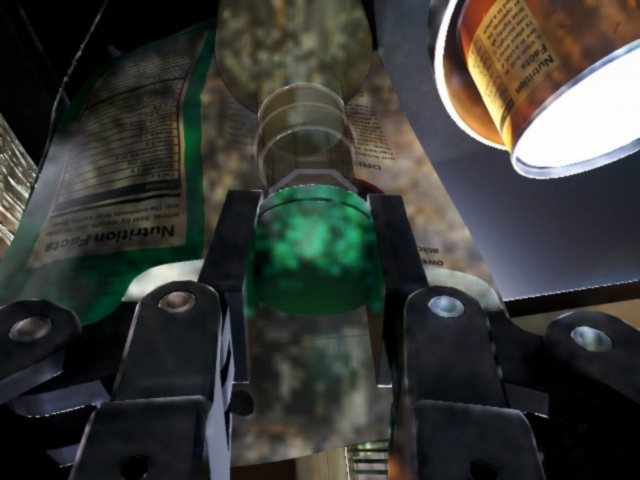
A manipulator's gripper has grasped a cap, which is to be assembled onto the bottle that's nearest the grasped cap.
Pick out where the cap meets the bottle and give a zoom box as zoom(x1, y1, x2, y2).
zoom(230, 130, 430, 330)
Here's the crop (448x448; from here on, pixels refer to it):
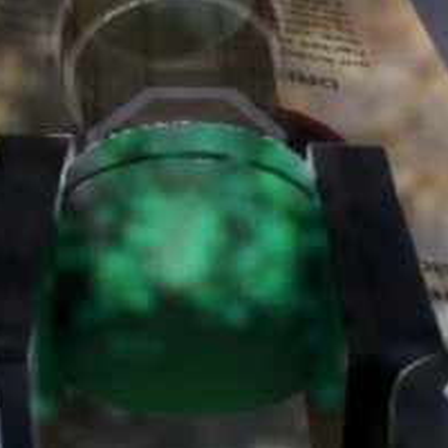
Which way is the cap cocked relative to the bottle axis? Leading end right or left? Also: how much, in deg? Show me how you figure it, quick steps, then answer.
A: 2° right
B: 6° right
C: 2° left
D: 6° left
Leading end at (190, 200)
10 mm back along its center line: (188, 291)
If it were straight, that would be at (199, 279)
The difference has a component of 12.6 px left
At about 11.02 px/mm, that's 12.6 / 11.02 = 1.1 mm
Its rear end leans asin(1.1 / 10) = 6° that way, so its leading end points right
Answer: B
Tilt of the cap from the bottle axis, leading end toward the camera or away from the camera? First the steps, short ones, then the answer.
If it were straight, the cap would be seen about 46° from end-on
It's seen about 57° from end-on
Its rear end leans 57 - 46 = 11° away from the camera, so its leading end points toward the camera
Answer: Toward
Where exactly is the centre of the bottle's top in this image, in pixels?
(184, 164)
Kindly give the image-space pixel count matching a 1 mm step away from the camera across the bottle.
7.3
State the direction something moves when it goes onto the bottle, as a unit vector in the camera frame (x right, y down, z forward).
[-0.09, -0.74, 0.67]
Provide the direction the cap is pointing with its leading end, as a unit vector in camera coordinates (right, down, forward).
[0.01, -0.85, 0.52]
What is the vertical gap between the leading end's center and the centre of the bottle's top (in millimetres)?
5.1
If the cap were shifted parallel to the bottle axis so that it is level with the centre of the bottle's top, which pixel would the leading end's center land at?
(185, 164)
